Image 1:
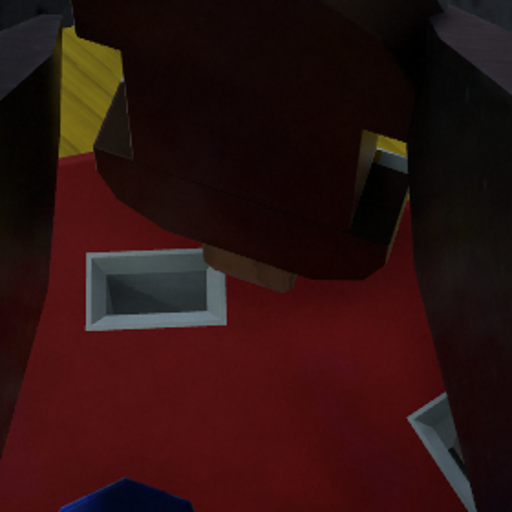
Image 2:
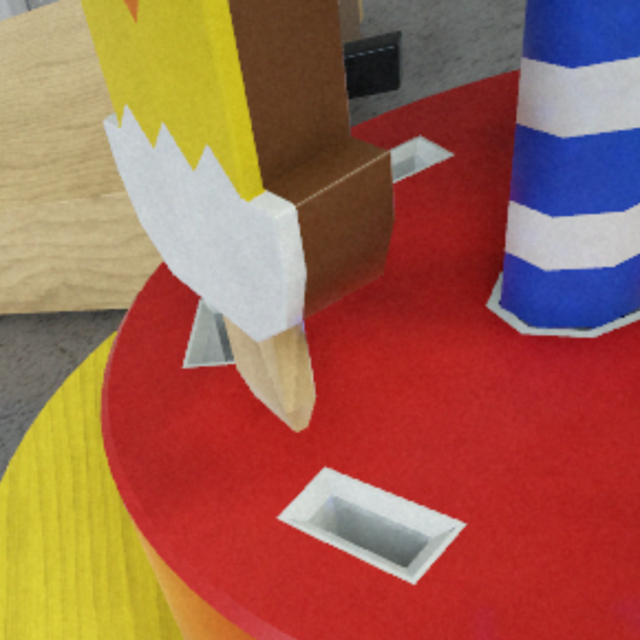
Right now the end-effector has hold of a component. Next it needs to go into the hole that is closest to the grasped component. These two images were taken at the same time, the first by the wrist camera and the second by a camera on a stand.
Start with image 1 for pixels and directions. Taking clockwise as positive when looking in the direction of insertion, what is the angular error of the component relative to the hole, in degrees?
21°
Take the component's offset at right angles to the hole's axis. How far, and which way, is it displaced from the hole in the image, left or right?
9.5 mm right
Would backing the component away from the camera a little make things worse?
No
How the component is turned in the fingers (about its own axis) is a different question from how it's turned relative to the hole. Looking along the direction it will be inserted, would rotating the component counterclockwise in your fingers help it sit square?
Yes
